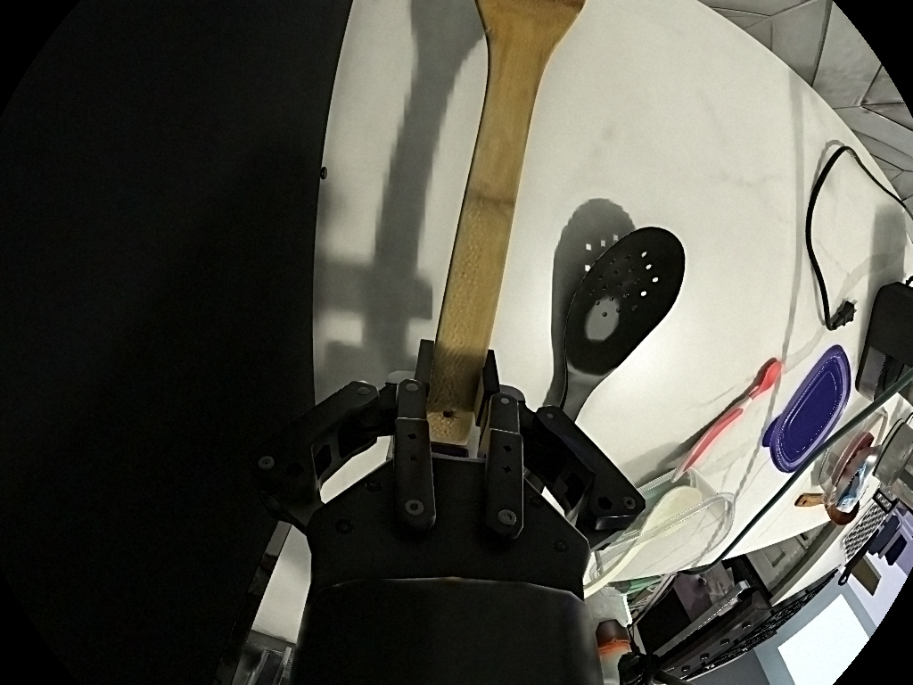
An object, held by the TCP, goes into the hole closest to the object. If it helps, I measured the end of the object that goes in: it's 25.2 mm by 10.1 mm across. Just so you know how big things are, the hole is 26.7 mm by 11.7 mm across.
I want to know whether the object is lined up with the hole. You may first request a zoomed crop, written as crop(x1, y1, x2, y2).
crop(320, 250, 580, 510)
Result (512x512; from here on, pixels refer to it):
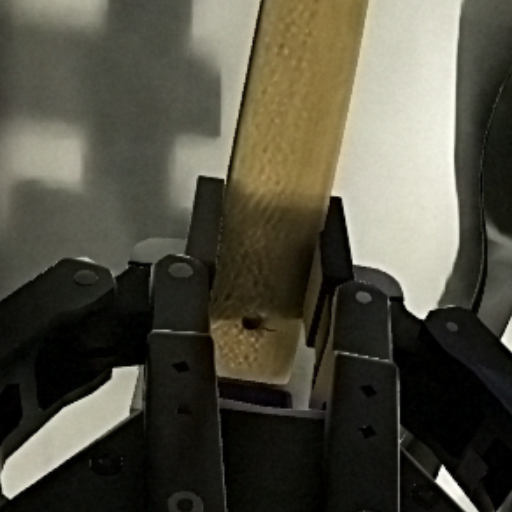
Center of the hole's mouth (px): (236, 398)
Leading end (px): (241, 371)
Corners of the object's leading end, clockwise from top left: (197, 355), (285, 367), (288, 387), (195, 375)
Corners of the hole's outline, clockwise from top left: (187, 377), (286, 391), (288, 420), (184, 405)
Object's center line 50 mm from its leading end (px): (276, 199)
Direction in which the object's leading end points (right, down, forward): [-0.18, 0.93, 0.31]
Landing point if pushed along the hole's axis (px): (240, 379)

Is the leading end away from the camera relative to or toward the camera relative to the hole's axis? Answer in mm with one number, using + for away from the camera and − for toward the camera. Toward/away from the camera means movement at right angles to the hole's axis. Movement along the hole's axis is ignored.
8.7

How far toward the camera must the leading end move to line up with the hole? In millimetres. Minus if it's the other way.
8.7

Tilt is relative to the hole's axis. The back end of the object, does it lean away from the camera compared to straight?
Yes
